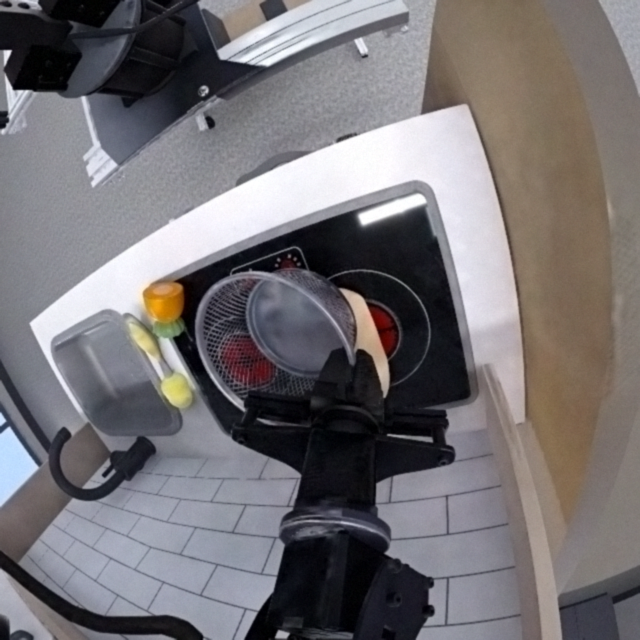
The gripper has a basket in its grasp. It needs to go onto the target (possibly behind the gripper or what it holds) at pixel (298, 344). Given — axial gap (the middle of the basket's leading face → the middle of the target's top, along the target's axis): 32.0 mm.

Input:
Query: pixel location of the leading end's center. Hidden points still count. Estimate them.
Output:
x=300, y=324
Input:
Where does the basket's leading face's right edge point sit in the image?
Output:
x=357, y=333
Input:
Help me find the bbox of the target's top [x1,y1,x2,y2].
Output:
[149, 187, 472, 435]
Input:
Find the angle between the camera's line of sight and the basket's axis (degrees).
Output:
36.2°
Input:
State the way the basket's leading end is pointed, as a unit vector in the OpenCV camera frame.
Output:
[0.35, -0.43, 0.83]
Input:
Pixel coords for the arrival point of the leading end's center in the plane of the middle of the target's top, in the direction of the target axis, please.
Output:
x=311, y=307
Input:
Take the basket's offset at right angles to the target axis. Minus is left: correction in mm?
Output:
-12.1 mm
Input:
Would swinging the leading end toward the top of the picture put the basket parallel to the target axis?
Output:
No
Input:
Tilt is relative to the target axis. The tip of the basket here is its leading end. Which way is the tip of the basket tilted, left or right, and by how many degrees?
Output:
Right, 7.1 degrees
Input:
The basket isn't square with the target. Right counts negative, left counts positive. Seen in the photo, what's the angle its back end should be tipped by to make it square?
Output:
-7.1°
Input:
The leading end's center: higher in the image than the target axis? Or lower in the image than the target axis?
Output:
Higher
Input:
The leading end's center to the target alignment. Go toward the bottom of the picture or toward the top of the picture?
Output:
Down
